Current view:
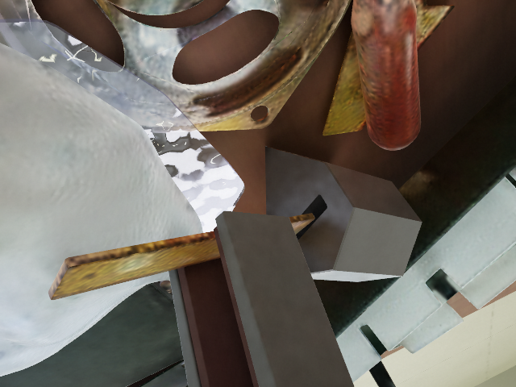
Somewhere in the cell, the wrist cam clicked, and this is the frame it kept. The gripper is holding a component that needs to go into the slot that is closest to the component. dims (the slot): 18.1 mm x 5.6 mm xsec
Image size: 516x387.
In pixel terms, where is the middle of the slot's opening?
(305, 220)
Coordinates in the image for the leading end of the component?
(300, 227)
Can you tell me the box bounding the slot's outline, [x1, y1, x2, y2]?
[285, 193, 328, 246]
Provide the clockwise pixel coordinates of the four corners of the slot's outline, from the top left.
(319, 193), (328, 207), (292, 246), (285, 232)
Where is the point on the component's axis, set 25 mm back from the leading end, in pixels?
(241, 240)
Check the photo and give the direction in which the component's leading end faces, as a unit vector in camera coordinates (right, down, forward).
[0.68, -0.09, 0.72]
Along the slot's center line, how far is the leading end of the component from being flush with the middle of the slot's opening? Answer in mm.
2 mm
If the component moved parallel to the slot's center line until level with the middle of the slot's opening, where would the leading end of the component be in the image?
(304, 227)
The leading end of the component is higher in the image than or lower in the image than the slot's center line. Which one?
Lower
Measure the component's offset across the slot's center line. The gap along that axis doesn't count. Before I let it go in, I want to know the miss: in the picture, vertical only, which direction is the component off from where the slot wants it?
Down
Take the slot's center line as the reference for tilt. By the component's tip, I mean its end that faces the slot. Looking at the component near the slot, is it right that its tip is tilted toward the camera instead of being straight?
No
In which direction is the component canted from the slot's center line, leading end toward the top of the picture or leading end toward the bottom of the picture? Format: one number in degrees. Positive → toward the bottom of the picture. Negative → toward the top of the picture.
-13
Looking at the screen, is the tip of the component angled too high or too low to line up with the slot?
Too high
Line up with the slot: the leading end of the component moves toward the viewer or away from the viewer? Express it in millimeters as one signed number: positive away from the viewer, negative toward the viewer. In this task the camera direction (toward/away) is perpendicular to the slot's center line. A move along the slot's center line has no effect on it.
0
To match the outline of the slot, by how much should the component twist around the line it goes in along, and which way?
Anticlockwise, 10°.
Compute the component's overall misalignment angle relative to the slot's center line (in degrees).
16°
